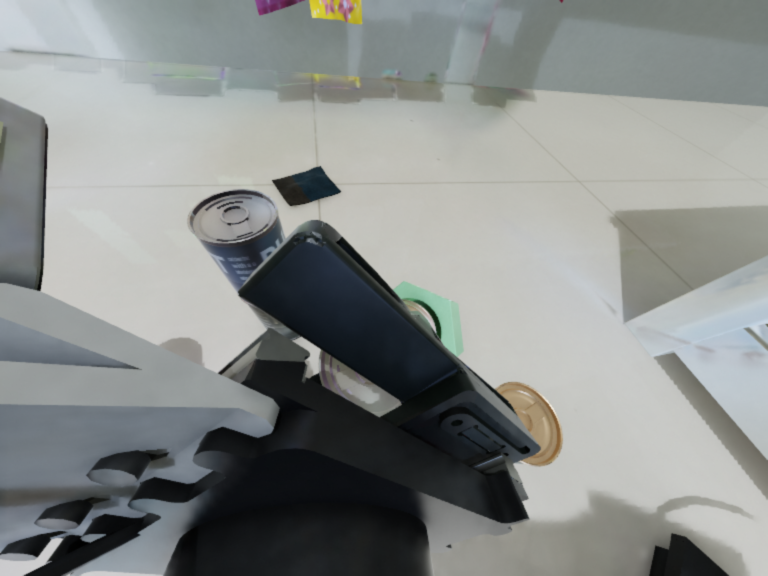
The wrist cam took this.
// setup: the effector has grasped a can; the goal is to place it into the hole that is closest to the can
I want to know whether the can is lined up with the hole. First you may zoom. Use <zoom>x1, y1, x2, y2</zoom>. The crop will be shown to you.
<zoom>350, 250, 480, 380</zoom>
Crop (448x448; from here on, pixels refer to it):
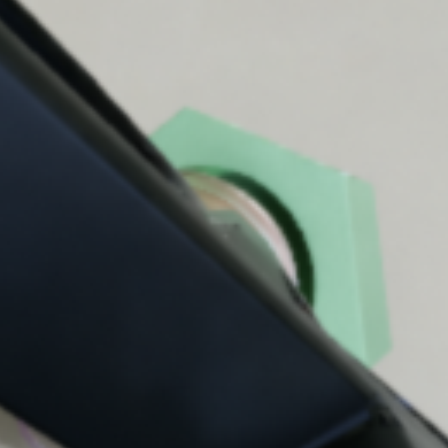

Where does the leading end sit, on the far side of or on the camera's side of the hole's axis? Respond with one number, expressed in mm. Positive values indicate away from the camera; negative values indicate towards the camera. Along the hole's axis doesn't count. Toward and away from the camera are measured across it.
-0.6
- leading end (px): (182, 282)
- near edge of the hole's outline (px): (312, 263)
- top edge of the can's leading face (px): (157, 172)
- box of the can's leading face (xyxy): [77, 170, 297, 392]
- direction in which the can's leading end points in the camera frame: [0.31, -0.08, 0.95]
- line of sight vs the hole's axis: 21 degrees
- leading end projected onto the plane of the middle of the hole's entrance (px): (201, 279)
